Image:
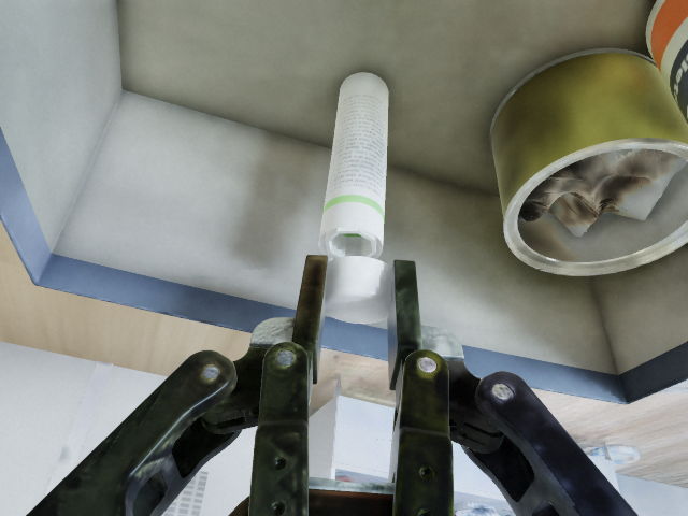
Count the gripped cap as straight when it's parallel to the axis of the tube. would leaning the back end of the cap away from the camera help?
no

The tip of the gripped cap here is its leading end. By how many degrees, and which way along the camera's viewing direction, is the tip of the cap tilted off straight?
5° toward the camera

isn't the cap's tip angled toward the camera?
yes

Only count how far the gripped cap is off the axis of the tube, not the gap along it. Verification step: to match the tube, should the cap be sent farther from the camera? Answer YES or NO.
YES

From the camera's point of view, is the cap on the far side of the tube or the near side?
The near side

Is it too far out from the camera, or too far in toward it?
Too far in toward the camera, 5 mm.

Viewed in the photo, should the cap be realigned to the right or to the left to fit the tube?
Left
